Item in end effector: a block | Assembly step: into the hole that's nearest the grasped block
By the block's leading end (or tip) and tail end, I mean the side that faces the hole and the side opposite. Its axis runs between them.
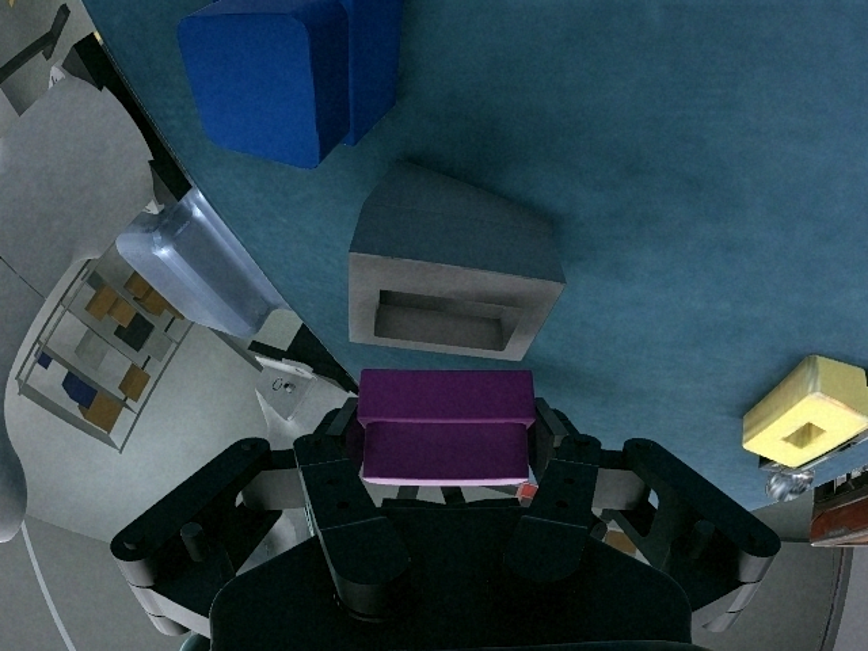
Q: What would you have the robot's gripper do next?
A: Swing the block's tail end 11° closer to the camera, pivoting on its leading end. Roll it 10° clockwise, as seen from its tail end. Shift the block 2 mm farther from the camera. Then slide it straight in.
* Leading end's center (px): [446, 384]
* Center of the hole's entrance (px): [446, 323]
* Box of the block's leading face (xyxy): [360, 368, 533, 395]
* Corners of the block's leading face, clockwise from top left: [360, 368], [533, 369], [516, 395], [373, 394]

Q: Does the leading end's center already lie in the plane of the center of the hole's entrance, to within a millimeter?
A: No
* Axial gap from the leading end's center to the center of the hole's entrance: 32 mm
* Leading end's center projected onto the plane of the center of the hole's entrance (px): [446, 320]
